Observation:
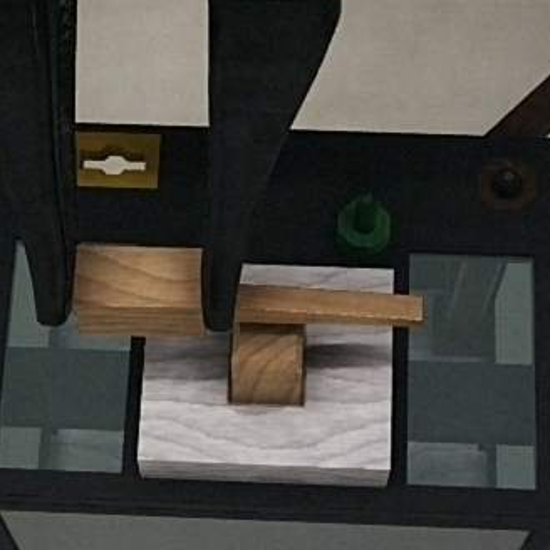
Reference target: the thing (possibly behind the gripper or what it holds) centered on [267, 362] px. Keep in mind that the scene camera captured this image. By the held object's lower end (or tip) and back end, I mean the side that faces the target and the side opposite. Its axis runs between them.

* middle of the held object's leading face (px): [251, 310]
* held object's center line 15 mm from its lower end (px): [251, 284]
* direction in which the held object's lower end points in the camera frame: [0.02, 0.31, 0.95]
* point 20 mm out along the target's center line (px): [267, 330]
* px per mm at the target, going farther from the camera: 3.9
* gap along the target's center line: 31.6 mm
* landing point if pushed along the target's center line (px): [252, 361]
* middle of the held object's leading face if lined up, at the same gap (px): [268, 311]
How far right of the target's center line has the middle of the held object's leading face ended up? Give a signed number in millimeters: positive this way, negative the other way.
-3.8
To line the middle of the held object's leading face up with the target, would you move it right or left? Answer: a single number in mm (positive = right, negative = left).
3.8
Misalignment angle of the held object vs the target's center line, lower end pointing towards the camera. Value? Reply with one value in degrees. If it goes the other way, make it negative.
-2
